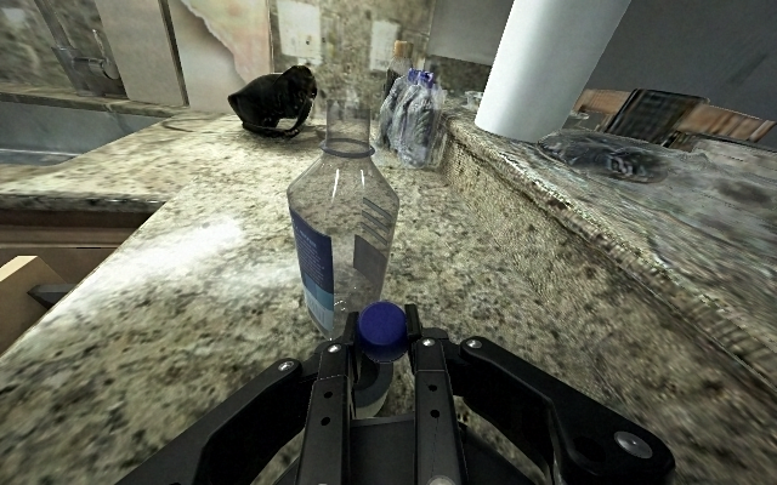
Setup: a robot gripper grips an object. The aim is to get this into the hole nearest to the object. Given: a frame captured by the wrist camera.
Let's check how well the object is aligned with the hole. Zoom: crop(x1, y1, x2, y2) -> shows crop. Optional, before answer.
crop(310, 270, 470, 430)
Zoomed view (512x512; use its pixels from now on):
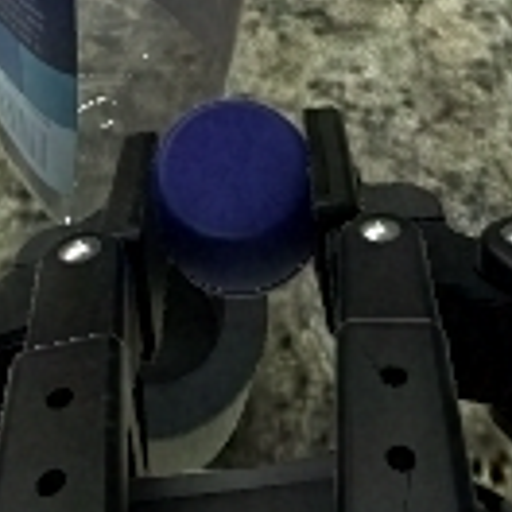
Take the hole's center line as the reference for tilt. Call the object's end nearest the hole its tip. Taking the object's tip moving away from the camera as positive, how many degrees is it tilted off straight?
8°
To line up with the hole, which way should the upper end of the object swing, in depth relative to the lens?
Away from the lens
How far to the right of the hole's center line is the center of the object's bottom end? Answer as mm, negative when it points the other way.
14.8
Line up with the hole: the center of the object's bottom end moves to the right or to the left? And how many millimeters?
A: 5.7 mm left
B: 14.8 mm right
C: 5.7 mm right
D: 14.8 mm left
D
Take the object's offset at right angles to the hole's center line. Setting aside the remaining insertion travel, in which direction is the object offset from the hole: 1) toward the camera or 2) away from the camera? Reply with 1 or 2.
2
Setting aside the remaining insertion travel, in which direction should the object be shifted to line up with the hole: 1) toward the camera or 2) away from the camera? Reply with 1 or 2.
1
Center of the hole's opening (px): [152, 303]
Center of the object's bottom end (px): [242, 217]
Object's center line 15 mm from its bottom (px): [239, 182]
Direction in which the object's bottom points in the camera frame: [0.03, 0.71, 0.71]
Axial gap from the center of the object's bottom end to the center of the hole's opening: 36.4 mm
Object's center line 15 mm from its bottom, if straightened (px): [253, 173]
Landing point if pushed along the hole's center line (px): [220, 303]
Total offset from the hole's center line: 15.1 mm
